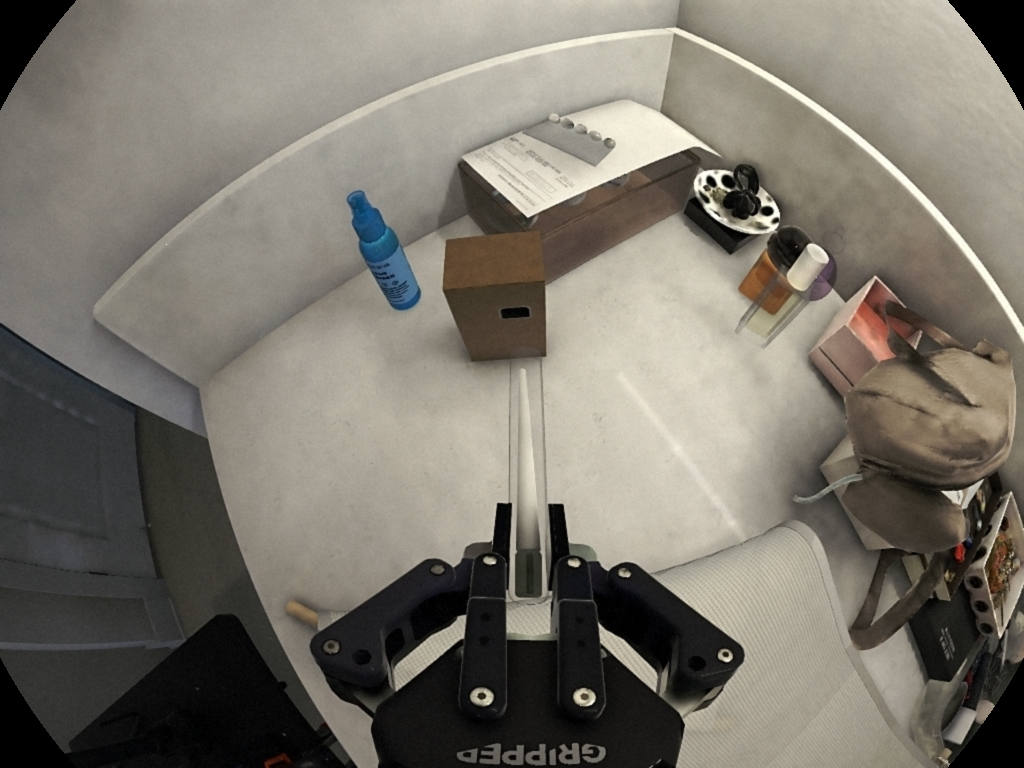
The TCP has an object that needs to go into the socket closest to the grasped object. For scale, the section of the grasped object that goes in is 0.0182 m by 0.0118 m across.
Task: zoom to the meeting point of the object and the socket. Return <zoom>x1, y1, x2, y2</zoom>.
<zoom>390, 230, 660, 500</zoom>
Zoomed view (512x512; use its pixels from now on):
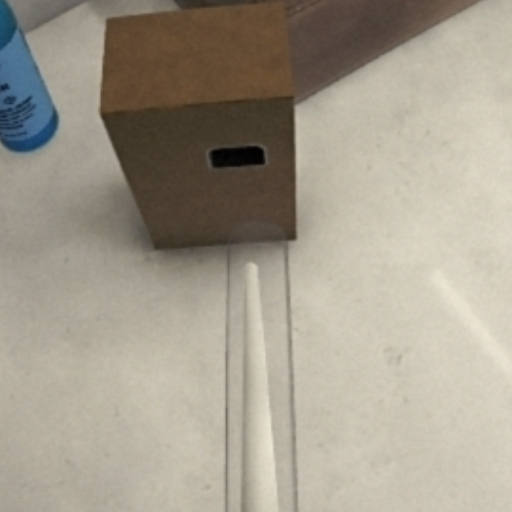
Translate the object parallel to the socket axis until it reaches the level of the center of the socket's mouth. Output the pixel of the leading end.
(251, 143)
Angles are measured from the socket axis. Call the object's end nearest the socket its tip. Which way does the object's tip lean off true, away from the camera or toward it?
Away
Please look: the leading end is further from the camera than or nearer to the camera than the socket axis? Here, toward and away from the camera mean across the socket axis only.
nearer
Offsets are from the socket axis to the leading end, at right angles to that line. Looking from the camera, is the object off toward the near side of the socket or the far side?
Near side
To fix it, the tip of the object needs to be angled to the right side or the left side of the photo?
It needs to be angled to the left side.
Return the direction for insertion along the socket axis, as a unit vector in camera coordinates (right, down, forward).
[-0.04, -0.92, 0.39]
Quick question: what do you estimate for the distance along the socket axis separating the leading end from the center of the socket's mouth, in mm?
32.4 mm
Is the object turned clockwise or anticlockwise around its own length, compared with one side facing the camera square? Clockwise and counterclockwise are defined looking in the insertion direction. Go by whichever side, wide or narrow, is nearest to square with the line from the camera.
clockwise
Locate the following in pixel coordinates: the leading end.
(256, 229)
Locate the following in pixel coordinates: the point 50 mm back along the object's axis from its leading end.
(259, 371)
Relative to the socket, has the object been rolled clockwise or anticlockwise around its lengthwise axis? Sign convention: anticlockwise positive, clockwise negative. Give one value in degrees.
-10
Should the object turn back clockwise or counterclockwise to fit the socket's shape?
counterclockwise
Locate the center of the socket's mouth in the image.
(237, 157)
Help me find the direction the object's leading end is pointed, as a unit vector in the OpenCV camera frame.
[0.00, -0.84, 0.55]
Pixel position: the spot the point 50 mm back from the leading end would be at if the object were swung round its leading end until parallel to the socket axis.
(265, 383)
